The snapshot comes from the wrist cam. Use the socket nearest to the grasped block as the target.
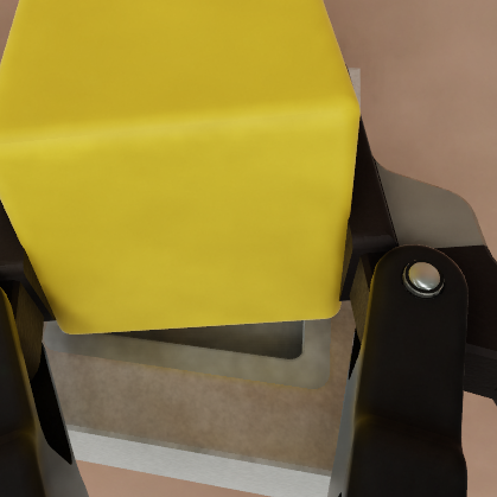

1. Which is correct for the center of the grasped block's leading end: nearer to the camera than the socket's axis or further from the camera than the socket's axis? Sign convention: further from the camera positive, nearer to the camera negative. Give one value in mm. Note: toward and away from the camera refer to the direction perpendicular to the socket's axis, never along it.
-9
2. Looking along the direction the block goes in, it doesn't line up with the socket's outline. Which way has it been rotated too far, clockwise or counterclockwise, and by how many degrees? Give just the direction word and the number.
counterclockwise 11.3
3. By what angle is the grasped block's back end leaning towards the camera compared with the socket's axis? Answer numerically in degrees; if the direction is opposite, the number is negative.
-8.3
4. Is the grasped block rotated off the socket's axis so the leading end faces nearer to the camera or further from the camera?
Nearer
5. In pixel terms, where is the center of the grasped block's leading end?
(192, 220)
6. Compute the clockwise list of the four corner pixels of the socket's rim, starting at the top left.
(116, 145), (311, 157), (303, 361), (68, 328)
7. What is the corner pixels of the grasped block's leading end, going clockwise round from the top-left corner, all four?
(84, 147), (295, 126), (340, 322), (61, 339)
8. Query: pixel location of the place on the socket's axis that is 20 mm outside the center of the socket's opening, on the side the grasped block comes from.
(188, 194)
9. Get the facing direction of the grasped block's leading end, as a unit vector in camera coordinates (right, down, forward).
[0.15, 0.73, 0.67]
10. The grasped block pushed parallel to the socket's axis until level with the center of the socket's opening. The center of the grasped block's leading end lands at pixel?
(202, 271)
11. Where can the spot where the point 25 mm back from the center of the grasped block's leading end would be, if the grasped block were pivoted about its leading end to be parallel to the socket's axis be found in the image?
(178, 149)
